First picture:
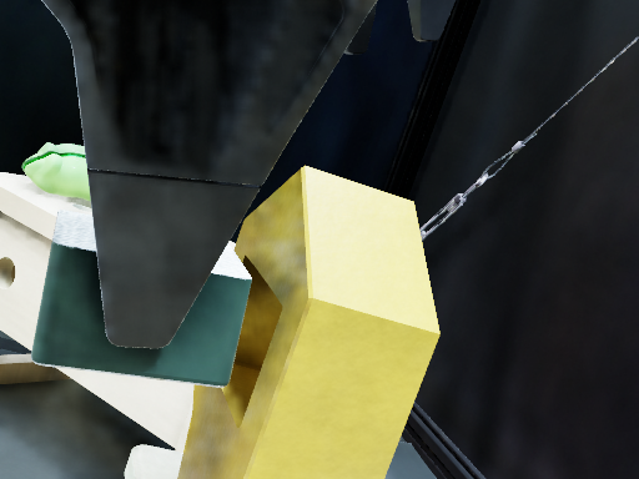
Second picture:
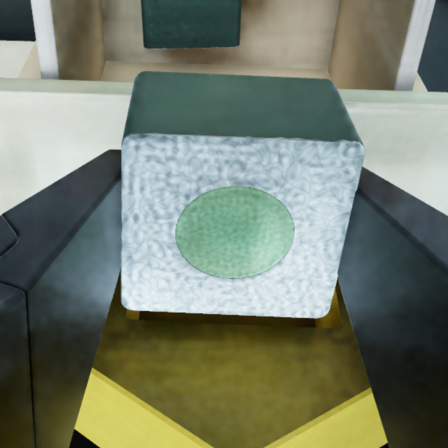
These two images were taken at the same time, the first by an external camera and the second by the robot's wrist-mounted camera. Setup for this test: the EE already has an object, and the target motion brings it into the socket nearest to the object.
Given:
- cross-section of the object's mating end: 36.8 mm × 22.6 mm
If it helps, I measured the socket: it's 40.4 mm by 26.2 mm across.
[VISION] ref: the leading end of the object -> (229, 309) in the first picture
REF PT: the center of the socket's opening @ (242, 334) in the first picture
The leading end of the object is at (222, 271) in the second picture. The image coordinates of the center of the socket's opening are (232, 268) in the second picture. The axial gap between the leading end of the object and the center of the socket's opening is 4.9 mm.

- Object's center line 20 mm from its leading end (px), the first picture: (132, 294)
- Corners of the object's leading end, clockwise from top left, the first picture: (228, 241), (256, 280), (231, 390), (208, 333)
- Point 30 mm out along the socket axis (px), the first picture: (102, 297)
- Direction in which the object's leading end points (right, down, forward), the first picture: [0.95, 0.18, 0.27]
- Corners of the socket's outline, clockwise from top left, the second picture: (140, 217), (323, 225), (343, 330), (125, 319)
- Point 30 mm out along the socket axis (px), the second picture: (241, 154)
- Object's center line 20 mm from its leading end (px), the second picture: (230, 186)
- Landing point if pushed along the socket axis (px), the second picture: (221, 288)
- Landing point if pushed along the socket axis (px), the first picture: (252, 315)
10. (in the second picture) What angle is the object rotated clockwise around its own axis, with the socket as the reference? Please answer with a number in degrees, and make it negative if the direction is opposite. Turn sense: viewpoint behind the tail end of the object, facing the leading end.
-2
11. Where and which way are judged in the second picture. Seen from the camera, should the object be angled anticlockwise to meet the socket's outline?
No
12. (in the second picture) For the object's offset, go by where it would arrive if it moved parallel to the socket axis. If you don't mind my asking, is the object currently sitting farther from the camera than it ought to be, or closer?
closer
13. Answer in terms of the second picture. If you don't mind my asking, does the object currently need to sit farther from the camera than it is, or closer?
farther
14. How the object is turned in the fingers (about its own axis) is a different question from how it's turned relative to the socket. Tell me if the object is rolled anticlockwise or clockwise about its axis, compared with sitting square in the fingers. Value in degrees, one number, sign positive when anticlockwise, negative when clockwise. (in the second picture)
1
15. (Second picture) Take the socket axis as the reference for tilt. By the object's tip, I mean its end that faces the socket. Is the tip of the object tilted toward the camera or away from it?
toward
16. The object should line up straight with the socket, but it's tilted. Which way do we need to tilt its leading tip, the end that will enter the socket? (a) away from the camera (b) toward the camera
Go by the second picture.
a
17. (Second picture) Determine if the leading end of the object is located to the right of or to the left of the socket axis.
Left
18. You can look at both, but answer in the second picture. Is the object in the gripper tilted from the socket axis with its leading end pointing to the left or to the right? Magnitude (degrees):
1° left
